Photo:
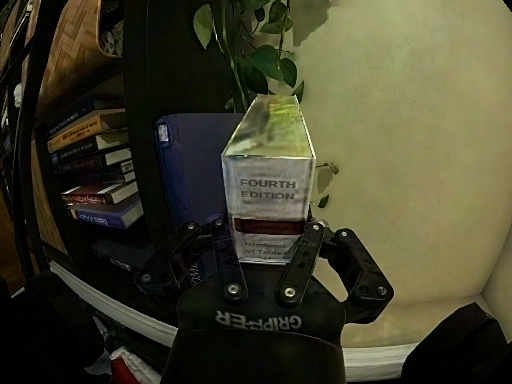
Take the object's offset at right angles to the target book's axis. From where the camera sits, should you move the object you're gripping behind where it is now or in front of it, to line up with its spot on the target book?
Behind
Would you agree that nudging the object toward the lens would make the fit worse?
Yes
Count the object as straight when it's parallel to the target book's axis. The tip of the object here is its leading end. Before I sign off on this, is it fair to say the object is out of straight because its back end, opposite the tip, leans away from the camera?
Yes
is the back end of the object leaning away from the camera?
yes
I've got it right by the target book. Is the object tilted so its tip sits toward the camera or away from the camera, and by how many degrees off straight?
Tip toward the camera, 11°
